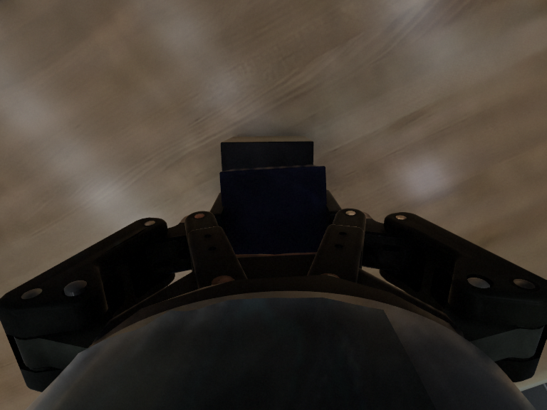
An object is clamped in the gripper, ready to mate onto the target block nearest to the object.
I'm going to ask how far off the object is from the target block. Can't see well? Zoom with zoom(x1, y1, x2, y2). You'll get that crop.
zoom(150, 70, 350, 270)
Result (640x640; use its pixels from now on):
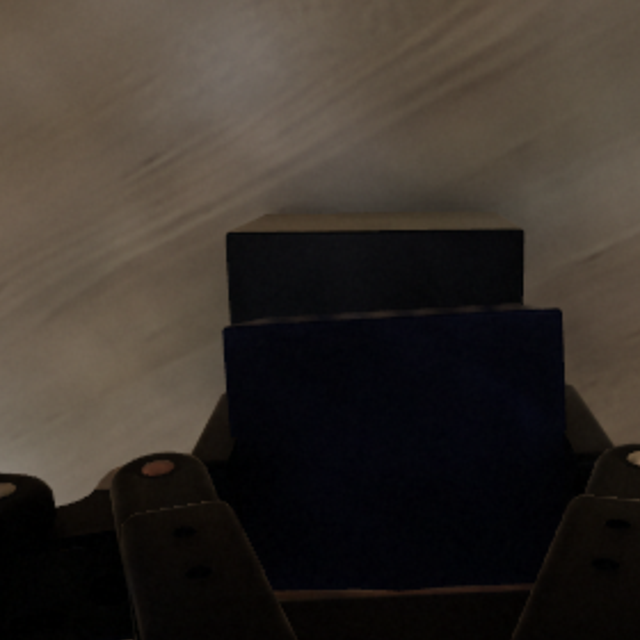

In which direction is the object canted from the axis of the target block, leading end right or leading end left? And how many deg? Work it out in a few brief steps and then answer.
Leading end at [399, 434]
50 mm back along its center line: [400, 485]
If it were straight, that would be at [397, 527]
The difference has a component of 2.4 px right
At about 6.73 px/mm, that's 2.4 / 6.73 = 0.4 mm
Its back end leans asin(0.4 / 50) = 0° that way
Answer: 0°

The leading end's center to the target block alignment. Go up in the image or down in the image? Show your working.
Leading end at [399, 434], target block at [376, 376]
Gap along the axis ≈ 30.1 mm
Pushed straight on, it lands at [400, 397]
Its miss has a component of 21.1 px down in the image
Scale that way ≈ 4.25 px/mm
Offset = 21.1 / 4.25 = 5.0 mm
Answer: Up

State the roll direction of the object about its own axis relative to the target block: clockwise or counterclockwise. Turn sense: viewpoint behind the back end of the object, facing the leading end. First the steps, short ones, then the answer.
Across its leading end, its midline runs from [275, 441] to [523, 427]
Matched to the target block, that would run from [275, 435] to [523, 433]
So it's rolled about 3° counterclockwise
Answer: Counterclockwise

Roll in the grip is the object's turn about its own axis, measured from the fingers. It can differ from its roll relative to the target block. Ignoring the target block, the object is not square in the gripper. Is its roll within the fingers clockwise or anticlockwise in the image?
Anticlockwise

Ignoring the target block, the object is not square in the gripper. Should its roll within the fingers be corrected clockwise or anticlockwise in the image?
Clockwise

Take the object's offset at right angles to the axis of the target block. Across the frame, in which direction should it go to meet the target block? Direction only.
left

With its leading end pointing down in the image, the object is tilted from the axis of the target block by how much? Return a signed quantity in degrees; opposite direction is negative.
8

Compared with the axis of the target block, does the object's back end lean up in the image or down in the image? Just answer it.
Up

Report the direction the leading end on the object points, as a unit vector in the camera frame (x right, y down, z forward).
[0.00, -0.15, 0.99]
